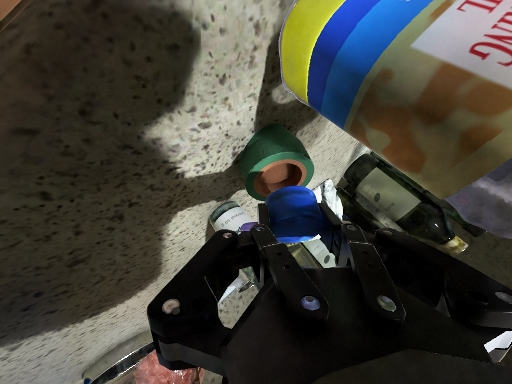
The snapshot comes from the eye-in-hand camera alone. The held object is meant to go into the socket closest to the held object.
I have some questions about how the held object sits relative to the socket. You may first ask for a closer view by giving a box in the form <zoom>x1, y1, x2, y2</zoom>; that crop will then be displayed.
<zoom>200, 100, 330, 230</zoom>
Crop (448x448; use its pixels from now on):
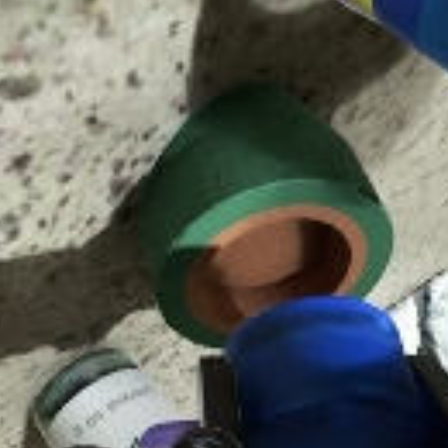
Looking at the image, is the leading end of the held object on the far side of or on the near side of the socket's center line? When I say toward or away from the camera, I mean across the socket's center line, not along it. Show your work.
Leading end at [308, 350], socket at [276, 276]
Gap along the axis ≈ 33.2 mm
Pushed straight in, it lands at [270, 250]
Its miss has a component of 26.2 px to the near side
Scale that way ≈ 2.4 px/mm
Offset = 26.2 / 2.4 = 10.9 mm
Answer: Near side
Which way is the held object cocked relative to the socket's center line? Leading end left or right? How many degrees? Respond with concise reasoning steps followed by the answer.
Leading end at [308, 350]
20 mm back along its center line: [323, 425]
If it were straight, that would be at [336, 422]
The difference has a component of 13.0 px left
At about 4.64 px/mm, that's 13.0 / 4.64 = 2.8 mm
Its back end leans asin(2.8 / 20) = 8° that way, so its leading end points right
Answer: Right, 8°
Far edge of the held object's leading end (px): [325, 394]
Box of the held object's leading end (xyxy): [221, 293, 398, 397]
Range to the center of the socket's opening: 19.9 cm
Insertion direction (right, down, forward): [-0.20, -0.76, 0.62]
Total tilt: 8°
